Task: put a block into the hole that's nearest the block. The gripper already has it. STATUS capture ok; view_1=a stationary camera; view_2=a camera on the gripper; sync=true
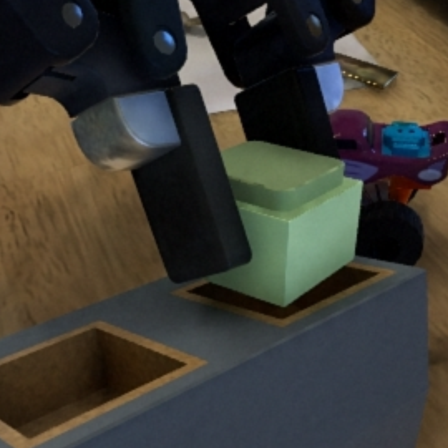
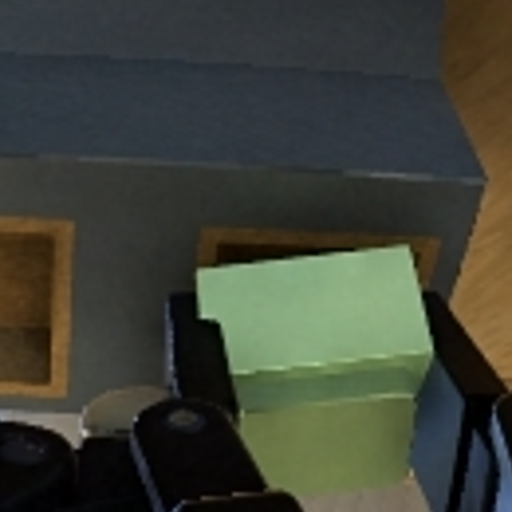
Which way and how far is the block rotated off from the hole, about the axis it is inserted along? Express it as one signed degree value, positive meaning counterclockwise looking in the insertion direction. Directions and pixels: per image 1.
+12.5°
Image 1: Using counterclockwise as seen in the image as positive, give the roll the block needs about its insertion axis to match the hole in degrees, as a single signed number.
-12.5
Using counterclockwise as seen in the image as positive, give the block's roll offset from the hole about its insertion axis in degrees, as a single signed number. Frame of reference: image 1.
12.5
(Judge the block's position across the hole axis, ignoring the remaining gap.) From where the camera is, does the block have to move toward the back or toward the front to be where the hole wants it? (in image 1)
front
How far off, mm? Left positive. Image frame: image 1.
4 mm
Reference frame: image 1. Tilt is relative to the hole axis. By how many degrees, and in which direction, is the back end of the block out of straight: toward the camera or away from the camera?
7.0°, toward the camera
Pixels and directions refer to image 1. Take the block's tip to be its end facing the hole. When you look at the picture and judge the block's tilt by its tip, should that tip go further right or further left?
The tip should go further right.
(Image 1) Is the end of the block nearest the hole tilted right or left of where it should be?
left
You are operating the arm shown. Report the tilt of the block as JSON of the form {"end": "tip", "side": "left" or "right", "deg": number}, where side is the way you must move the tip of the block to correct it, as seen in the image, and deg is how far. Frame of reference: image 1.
{"end": "tip", "side": "right", "deg": 8.4}
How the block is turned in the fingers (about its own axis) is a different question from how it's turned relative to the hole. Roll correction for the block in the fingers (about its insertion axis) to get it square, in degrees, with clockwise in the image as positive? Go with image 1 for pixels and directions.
9.3°
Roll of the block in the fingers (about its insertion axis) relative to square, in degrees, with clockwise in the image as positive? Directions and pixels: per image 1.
-9.3°
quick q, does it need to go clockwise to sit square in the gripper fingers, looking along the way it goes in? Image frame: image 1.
yes
